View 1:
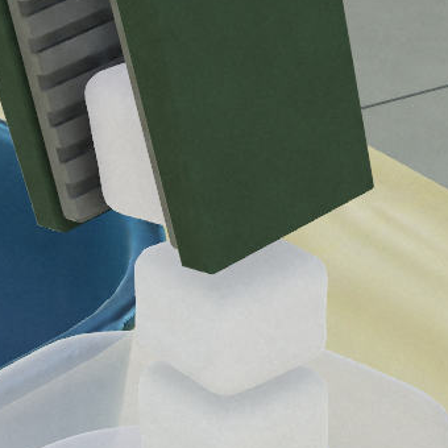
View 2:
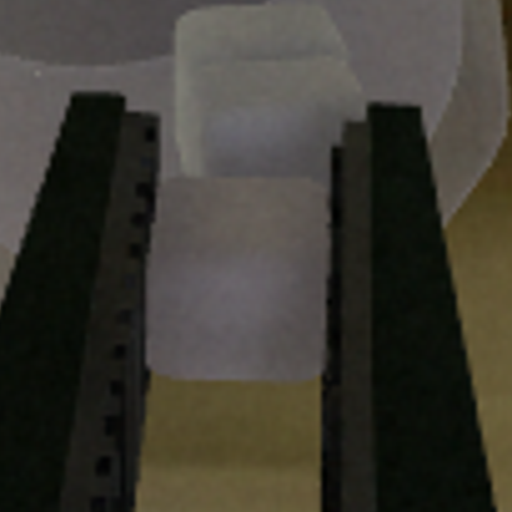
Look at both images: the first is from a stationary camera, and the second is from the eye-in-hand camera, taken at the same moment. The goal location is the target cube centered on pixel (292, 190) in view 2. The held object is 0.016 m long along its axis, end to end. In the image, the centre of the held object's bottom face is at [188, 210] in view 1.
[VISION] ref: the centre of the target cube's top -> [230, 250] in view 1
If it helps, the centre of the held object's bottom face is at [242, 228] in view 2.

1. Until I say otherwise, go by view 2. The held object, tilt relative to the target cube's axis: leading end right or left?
Right
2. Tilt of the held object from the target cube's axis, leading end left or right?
Right
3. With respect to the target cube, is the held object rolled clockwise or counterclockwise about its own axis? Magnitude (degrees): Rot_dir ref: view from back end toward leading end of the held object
0°
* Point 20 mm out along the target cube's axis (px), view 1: [232, 79]
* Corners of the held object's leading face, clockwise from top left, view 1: [100, 217], [187, 182], [277, 203], [189, 240]
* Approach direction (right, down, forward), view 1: [0.02, 0.92, 0.39]
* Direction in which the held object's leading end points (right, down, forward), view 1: [0.18, 0.95, 0.24]
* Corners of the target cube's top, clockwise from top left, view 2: [213, 120], [375, 111], [366, 258], [210, 269]
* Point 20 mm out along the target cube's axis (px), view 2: [339, 301]
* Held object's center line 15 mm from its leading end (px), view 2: [236, 320]
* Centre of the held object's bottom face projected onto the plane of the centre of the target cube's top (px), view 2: [236, 211]
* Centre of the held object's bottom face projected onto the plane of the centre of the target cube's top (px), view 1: [188, 238]
